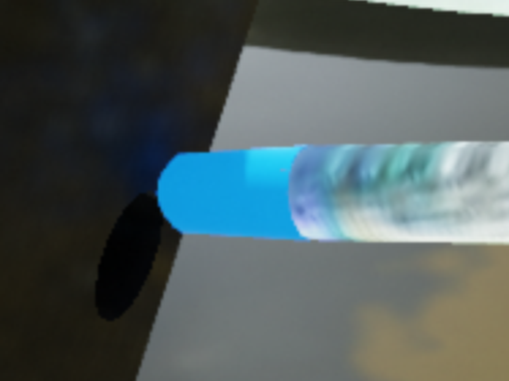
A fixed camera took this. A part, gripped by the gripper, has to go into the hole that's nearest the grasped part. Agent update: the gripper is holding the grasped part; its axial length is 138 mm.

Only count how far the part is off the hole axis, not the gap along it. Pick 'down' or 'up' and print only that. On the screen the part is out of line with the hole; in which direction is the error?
up
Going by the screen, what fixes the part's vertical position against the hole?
Bring it lower
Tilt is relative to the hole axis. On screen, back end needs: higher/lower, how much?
Lower, 15°
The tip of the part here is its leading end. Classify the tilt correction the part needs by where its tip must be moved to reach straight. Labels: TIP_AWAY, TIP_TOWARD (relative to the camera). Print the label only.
TIP_TOWARD
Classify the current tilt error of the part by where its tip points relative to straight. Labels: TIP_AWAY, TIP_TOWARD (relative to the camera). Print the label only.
TIP_AWAY
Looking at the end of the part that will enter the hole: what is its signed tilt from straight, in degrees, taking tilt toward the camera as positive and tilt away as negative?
-16°
